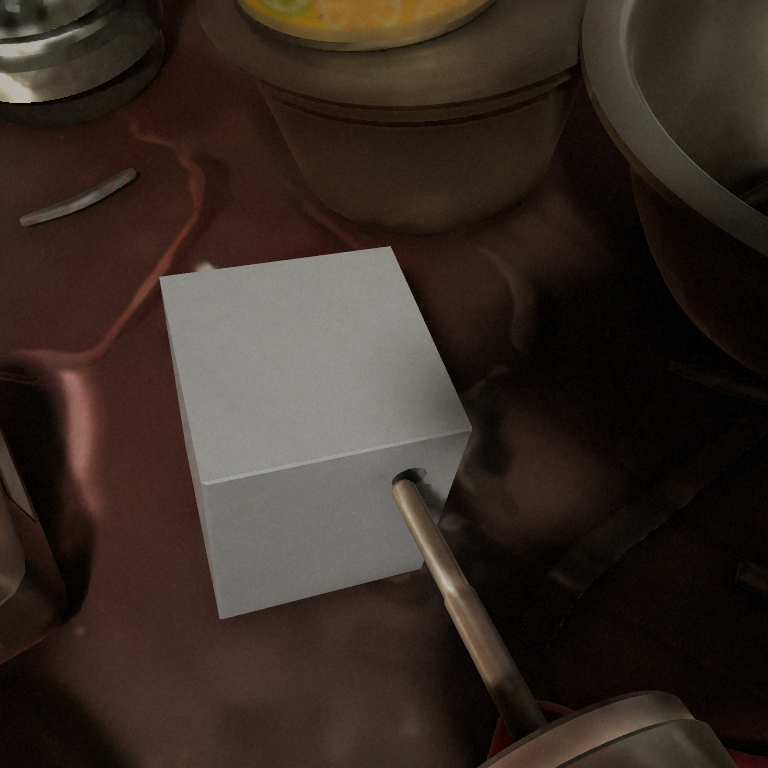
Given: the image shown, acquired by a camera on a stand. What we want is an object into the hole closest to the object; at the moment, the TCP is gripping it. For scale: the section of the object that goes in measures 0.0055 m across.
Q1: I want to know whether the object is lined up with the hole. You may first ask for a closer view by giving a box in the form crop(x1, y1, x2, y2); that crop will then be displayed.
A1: crop(310, 370, 590, 650)
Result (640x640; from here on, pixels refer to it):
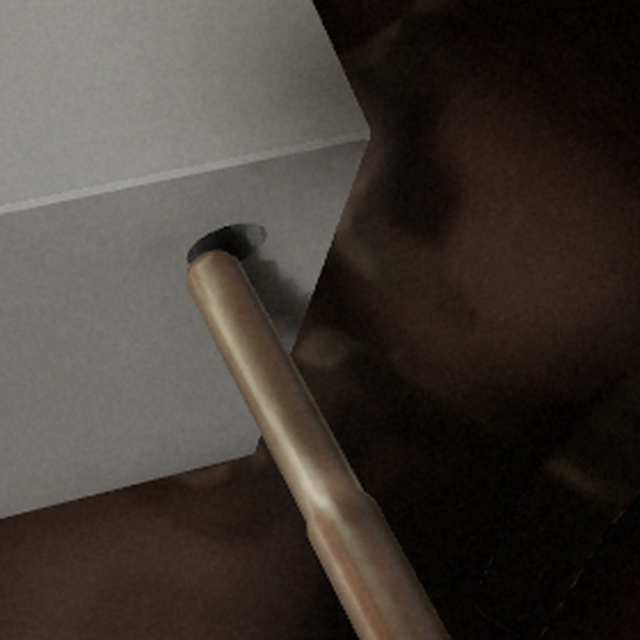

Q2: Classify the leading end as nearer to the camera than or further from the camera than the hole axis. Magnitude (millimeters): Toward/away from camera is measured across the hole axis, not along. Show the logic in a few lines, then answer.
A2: Leading end at (208, 266), hole at (226, 246)
Gap along the axis ≈ 4.3 mm
Pushed straight in, it lands at (192, 222)
Its miss has a component of 35.2 px nearer to the camera
Scale that way ≈ 5.42 px/mm
Offset = 35.2 / 5.42 = 6.5 mm
=> 6.5 mm nearer

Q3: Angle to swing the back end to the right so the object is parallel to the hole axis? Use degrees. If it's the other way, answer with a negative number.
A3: -6

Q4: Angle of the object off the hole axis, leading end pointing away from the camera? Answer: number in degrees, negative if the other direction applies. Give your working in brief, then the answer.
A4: If it were straight, the object would be seen about 64° from end-on
It's seen about 56° from end-on
Its back end leans 64 - 56 = 8° nearer to the camera, so its leading end points further from the camera
=> +8

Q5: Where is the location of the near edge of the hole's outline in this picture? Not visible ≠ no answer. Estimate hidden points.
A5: (220, 228)

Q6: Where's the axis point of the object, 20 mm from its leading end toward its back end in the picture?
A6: (313, 464)

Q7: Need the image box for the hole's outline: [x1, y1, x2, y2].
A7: [186, 223, 267, 269]

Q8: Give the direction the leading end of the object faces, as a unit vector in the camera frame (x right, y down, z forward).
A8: [-0.38, -0.65, 0.66]

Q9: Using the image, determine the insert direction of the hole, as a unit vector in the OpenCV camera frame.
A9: [-0.30, -0.78, 0.55]

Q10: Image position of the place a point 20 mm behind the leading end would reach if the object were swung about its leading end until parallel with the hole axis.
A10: (291, 491)

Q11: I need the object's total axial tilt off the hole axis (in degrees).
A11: 10
